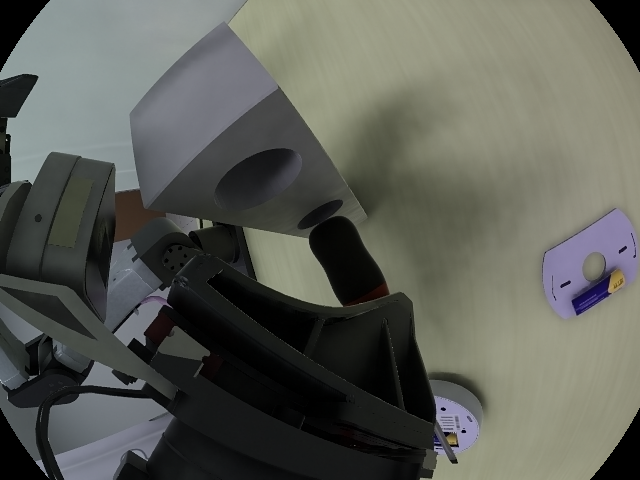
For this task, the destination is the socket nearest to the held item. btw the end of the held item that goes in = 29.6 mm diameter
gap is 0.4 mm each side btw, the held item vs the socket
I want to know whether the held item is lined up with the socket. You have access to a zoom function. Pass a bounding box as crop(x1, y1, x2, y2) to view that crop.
crop(210, 160, 370, 320)
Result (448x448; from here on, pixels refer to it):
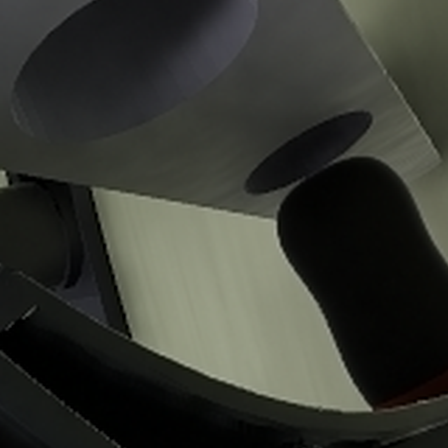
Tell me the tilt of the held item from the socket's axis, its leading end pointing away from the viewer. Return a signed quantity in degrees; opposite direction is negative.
0
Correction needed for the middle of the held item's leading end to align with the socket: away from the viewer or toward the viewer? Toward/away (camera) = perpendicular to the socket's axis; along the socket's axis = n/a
toward
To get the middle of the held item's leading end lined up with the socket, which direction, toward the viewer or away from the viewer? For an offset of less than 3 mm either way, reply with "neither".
toward
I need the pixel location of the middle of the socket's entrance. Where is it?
(309, 154)
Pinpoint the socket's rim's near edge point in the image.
(297, 135)
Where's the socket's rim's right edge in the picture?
(373, 116)
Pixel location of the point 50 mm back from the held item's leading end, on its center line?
(436, 381)
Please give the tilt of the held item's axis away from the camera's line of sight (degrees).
76°
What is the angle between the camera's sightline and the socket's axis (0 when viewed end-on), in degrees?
74°
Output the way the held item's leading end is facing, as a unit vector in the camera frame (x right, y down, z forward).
[-0.48, -0.86, 0.19]
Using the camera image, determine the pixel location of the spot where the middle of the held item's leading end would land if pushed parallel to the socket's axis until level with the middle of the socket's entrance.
(313, 164)
